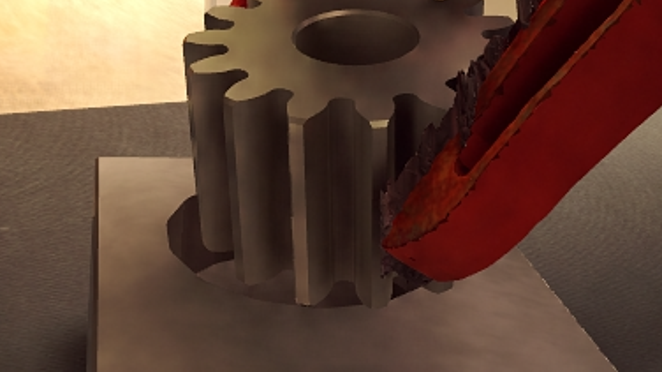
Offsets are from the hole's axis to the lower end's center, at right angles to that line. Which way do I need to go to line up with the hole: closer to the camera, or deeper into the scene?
Deeper into the scene.
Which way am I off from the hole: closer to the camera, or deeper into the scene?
Closer to the camera.
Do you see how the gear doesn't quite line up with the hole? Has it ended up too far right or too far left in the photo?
It's ended up too far right.
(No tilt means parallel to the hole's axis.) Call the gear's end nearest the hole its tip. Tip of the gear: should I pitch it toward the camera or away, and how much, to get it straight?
Toward, 11°
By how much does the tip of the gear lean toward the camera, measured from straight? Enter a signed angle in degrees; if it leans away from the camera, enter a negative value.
-11°
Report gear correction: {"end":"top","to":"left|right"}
{"end":"top","to":"right"}
